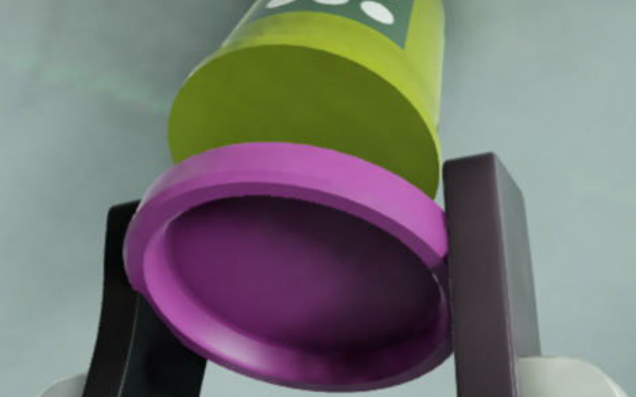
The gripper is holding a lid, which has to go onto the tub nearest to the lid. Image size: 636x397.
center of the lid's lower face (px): (303, 265)
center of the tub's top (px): (300, 162)
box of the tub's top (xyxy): [167, 44, 439, 258]
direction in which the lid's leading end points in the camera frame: [0.16, -0.67, 0.73]
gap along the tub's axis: 22 mm
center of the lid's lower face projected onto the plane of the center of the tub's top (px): (331, 168)

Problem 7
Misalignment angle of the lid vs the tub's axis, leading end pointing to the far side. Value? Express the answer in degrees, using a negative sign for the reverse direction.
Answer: -4

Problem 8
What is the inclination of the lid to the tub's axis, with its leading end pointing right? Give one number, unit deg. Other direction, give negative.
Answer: -2

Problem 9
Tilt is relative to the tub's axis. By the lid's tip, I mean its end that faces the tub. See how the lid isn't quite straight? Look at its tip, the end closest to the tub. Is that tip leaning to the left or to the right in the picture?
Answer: Left
